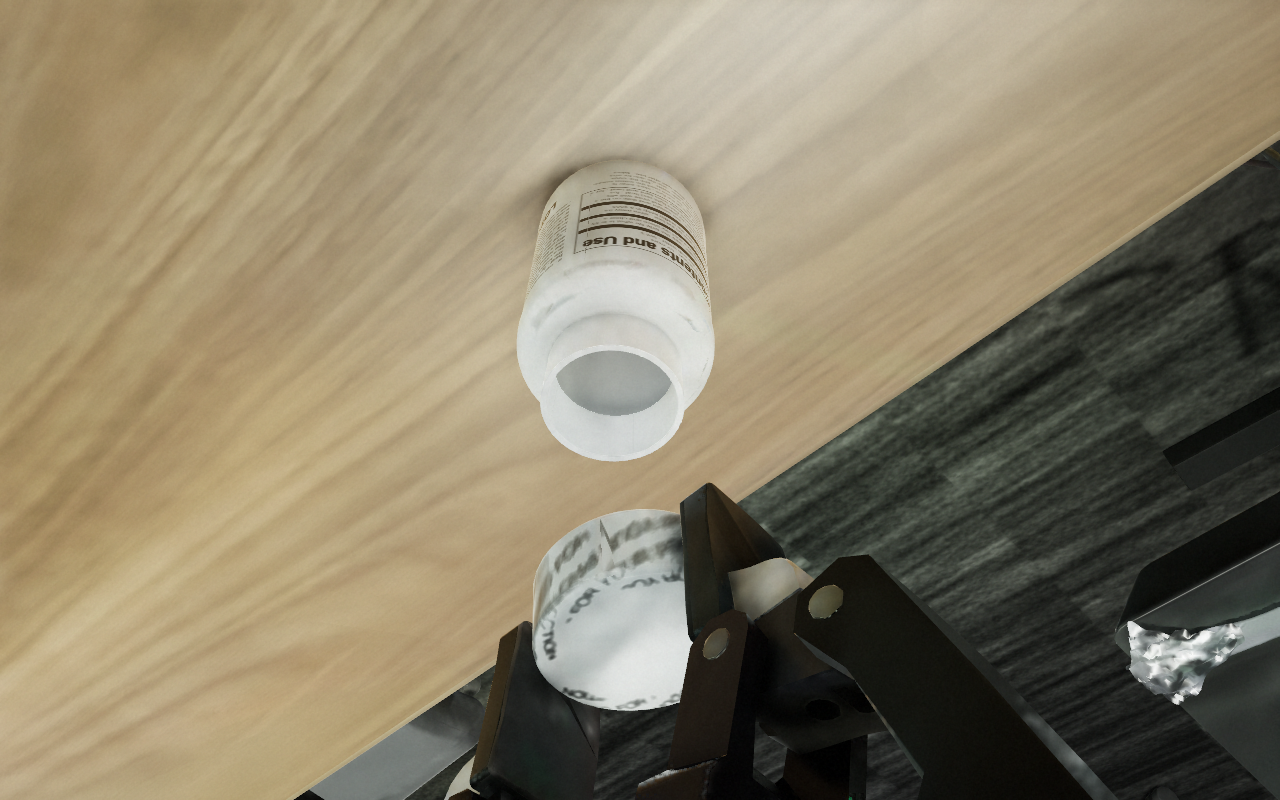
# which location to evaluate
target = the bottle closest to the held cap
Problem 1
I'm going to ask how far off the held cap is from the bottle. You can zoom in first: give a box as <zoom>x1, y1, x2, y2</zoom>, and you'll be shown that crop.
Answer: <zoom>340, 220, 890, 770</zoom>
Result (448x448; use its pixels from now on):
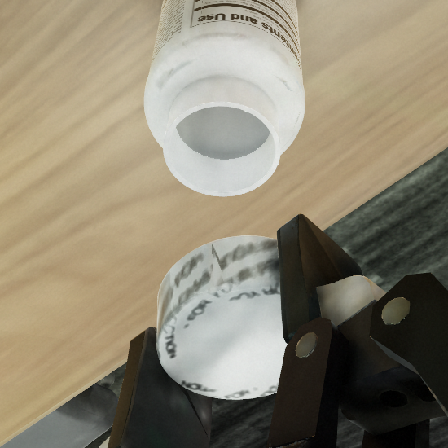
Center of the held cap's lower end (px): (240, 292)
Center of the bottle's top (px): (221, 151)
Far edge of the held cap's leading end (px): (237, 346)
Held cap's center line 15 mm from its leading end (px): (246, 341)
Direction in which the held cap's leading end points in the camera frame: [-0.10, -0.59, 0.80]
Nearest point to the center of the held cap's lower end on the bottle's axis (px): (216, 245)
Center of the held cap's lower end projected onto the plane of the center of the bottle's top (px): (241, 196)

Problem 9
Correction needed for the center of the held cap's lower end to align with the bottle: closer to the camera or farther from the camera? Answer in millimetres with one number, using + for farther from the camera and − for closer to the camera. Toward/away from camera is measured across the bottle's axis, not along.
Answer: -14.9

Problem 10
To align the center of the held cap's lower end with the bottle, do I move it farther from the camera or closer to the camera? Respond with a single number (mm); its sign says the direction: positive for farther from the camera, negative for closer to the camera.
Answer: -14.9

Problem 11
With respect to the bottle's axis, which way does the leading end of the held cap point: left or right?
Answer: Left

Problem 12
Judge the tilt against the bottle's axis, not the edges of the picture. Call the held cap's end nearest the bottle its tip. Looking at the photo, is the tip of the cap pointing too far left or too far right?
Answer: It's pointing too far left.
